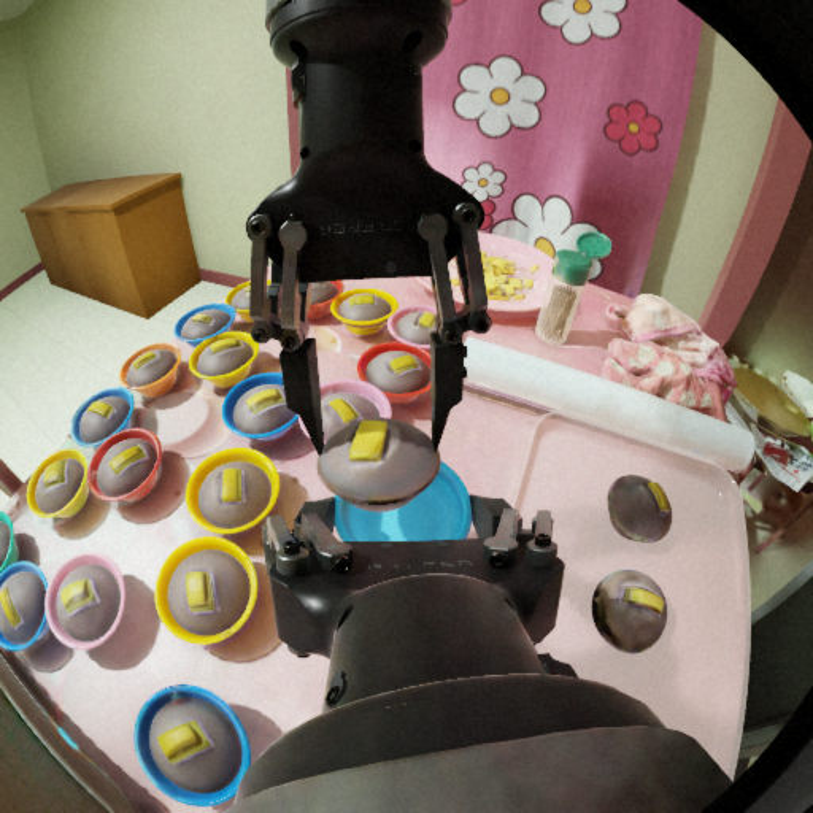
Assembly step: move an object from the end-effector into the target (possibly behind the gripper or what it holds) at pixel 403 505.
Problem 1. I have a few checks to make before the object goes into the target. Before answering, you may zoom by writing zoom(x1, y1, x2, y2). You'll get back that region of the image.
zoom(170, 360, 500, 690)
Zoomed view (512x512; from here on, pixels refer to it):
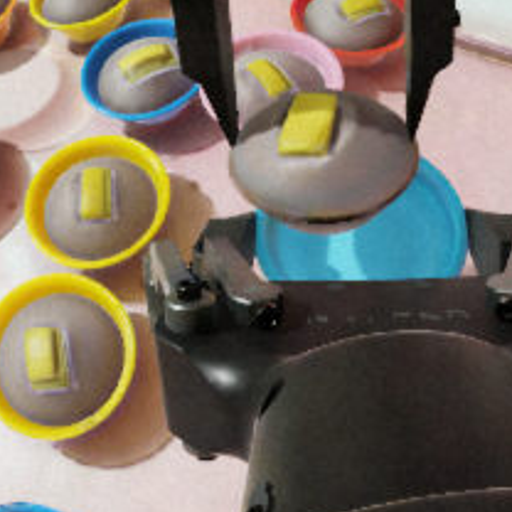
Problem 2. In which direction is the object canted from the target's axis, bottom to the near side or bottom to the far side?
Near side
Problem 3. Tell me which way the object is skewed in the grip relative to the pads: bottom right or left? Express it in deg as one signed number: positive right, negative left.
0
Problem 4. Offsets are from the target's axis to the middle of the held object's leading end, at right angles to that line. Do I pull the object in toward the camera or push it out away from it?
Pull it in toward the camera, 7.0 mm.
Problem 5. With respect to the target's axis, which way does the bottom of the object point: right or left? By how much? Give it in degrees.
Right, 4 degrees
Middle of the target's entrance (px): [362, 224]
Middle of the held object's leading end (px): [327, 191]
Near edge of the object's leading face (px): [323, 238]
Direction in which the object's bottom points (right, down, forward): [0.02, 0.83, 0.55]
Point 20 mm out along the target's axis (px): [364, 193]
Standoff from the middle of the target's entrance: 9.3 mm
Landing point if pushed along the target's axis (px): [327, 206]
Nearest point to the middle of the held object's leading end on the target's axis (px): [363, 210]
